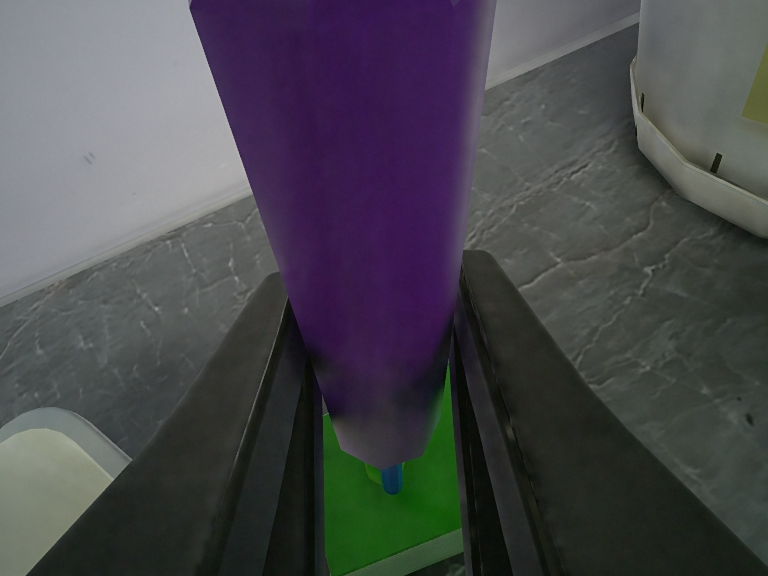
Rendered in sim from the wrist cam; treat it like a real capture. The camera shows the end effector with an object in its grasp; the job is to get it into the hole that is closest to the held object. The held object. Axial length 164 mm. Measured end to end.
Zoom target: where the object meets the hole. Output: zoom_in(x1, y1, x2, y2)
zoom_in(290, 396, 470, 576)
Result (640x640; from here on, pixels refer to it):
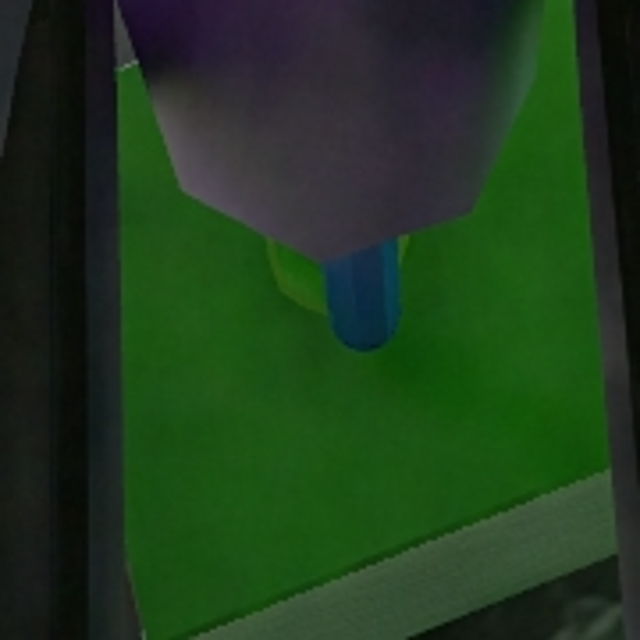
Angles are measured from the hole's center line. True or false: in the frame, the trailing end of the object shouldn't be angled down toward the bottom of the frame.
False
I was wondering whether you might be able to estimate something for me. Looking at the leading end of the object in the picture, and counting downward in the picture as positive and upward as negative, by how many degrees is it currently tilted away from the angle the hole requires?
+3°
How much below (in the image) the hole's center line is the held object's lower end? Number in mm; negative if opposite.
6.6
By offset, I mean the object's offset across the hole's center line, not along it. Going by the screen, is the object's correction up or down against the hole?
The correction is up on the screen.
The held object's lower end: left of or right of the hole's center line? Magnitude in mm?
right, 2.7 mm
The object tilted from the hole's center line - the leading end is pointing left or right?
left
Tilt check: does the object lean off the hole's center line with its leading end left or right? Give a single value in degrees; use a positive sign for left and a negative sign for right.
14
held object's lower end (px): (365, 323)
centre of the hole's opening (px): (336, 236)
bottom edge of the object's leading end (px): (365, 356)
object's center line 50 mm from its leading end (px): (336, 47)
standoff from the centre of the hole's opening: 1.7 mm
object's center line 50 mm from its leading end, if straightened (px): (96, 113)
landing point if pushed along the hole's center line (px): (371, 328)
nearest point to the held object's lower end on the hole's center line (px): (330, 231)
